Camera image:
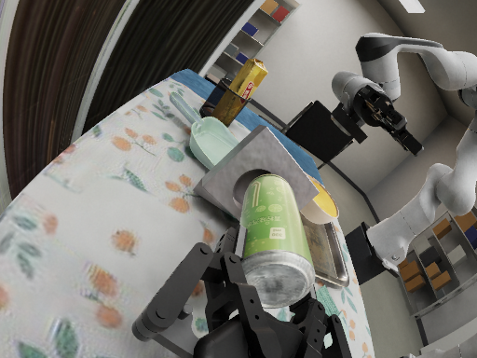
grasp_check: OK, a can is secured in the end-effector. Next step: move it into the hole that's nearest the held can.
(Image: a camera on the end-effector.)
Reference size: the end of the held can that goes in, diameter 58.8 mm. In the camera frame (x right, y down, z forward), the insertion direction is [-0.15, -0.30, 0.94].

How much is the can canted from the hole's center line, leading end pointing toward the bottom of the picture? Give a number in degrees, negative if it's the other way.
-3

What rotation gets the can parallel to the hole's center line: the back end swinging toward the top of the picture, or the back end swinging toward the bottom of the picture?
up

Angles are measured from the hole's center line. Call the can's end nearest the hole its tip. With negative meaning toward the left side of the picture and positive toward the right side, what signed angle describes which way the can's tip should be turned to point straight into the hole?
-14°

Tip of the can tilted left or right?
Right
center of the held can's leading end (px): (268, 195)
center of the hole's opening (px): (257, 192)
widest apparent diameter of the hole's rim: 49 px
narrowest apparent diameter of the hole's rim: 44 px
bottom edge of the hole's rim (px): (256, 214)
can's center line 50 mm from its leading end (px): (270, 216)
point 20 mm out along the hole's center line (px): (260, 198)
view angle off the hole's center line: 25°
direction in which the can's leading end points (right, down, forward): [0.10, -0.36, 0.93]
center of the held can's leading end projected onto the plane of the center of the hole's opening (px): (266, 192)
